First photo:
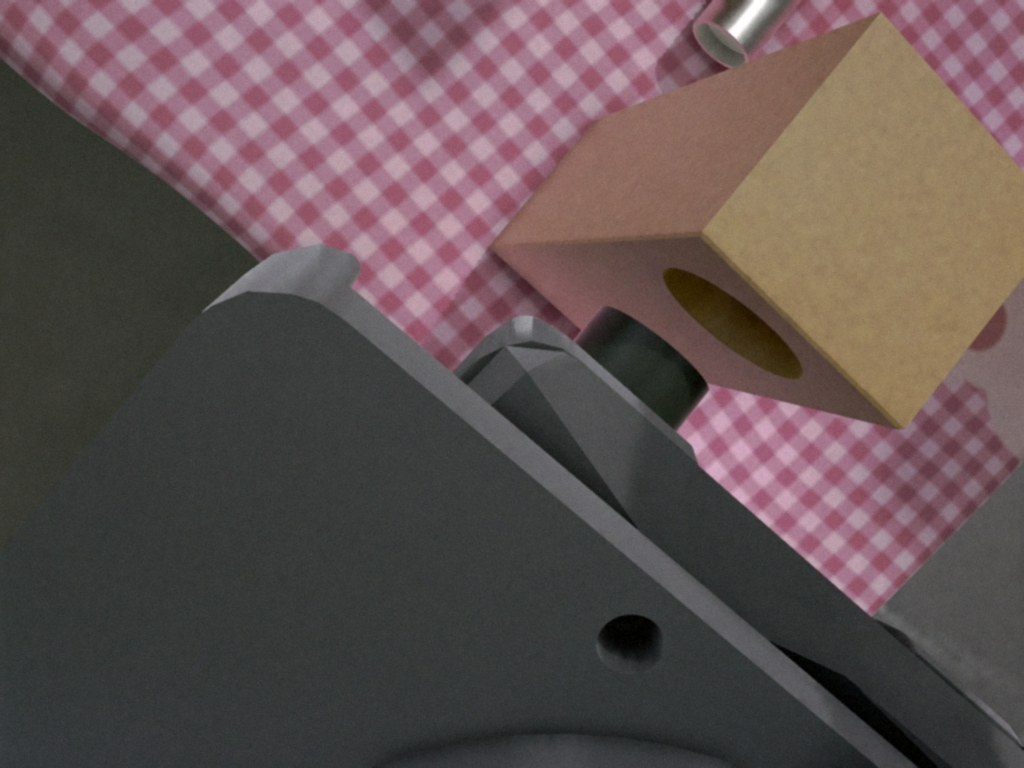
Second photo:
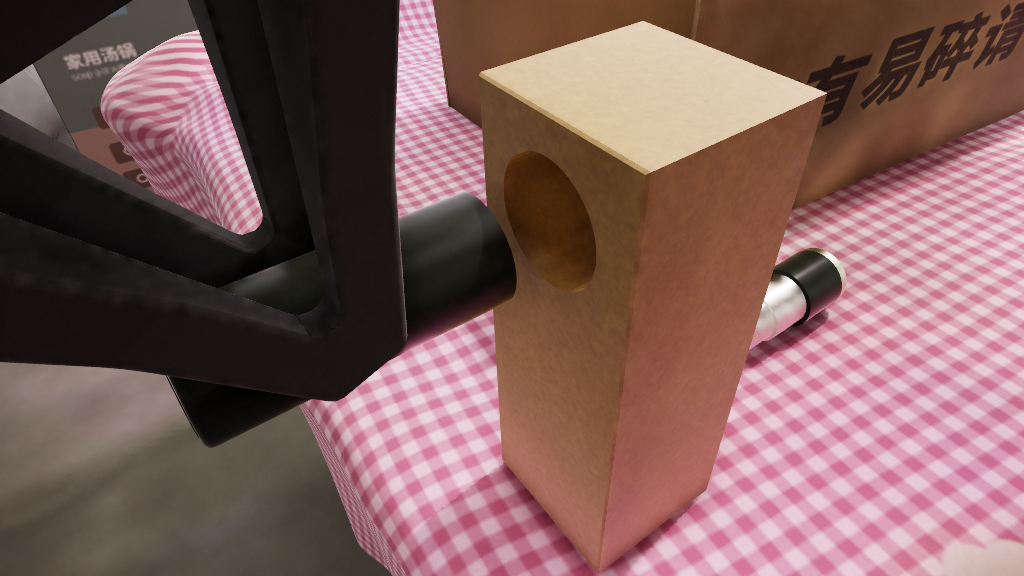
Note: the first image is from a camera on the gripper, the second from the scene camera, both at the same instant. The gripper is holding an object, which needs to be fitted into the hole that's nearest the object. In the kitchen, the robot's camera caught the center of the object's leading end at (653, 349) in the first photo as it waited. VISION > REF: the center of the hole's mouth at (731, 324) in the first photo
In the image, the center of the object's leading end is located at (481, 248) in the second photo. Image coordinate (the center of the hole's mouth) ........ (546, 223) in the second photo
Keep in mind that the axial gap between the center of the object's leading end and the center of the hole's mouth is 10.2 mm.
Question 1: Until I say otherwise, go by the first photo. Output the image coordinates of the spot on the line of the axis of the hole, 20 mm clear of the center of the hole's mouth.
(650, 424)
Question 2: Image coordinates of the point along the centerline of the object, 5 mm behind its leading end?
(633, 374)
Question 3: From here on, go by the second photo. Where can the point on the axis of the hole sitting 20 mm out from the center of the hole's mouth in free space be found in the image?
(449, 267)
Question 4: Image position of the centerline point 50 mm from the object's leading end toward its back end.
(197, 374)
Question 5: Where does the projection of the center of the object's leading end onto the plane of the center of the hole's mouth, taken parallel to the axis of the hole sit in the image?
(527, 227)
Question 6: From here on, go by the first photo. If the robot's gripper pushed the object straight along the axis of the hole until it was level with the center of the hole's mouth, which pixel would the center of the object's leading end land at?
(694, 299)
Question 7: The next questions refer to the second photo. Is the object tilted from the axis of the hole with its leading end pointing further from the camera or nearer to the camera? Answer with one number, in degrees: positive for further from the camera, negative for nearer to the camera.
0
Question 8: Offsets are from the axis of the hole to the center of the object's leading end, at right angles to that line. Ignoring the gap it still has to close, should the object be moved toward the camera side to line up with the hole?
Yes
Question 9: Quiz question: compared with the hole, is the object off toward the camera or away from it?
Away from it
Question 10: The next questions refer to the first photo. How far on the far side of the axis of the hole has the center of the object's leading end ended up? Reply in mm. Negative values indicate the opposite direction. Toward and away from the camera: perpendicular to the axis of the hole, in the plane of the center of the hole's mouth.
1.9
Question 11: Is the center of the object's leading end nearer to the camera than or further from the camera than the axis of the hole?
further
